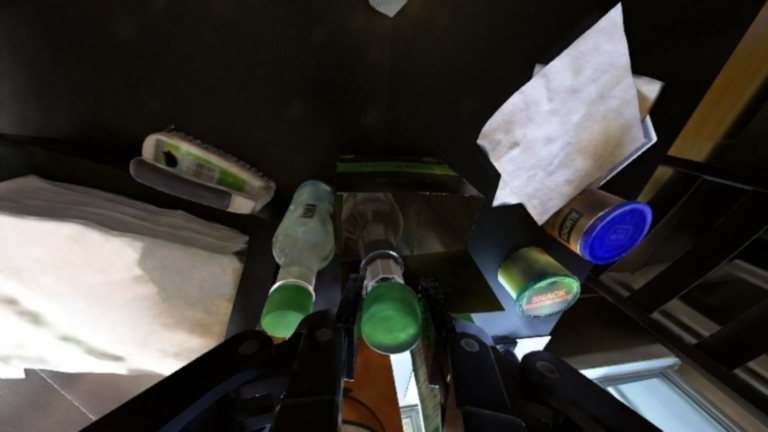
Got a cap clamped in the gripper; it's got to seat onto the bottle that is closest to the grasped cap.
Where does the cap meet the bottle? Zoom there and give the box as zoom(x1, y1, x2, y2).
zoom(300, 250, 450, 400)
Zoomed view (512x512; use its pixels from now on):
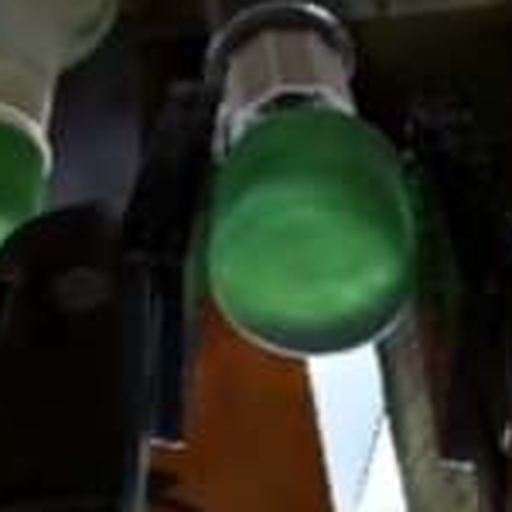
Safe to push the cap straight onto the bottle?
No. Swing the cap's back end 8 degrees right and 13 degrees to the far side, pivoting on its leading end. Move the cap 1.1 mm left and 4.7 mm to the far side. Then push it straight on.
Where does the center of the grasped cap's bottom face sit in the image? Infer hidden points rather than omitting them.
[312, 185]
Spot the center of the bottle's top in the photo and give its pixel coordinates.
[293, 132]
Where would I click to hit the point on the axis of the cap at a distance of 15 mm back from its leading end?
[313, 270]
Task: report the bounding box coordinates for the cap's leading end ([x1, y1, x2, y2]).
[221, 106, 405, 260]
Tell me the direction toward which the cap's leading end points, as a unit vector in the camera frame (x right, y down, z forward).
[0.03, -0.30, 0.95]
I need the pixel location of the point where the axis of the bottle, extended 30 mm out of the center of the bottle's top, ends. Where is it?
[332, 314]
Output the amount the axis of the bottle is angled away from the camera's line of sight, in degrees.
47 degrees
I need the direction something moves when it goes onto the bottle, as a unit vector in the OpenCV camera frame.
[-0.15, -0.48, 0.87]
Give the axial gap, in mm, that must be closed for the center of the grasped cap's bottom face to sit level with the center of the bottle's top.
14.5 mm
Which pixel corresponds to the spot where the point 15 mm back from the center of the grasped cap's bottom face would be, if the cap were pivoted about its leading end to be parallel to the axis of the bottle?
[335, 286]
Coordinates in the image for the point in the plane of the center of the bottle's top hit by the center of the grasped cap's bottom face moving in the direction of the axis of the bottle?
[295, 109]
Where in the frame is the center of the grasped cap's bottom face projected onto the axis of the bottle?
[310, 209]
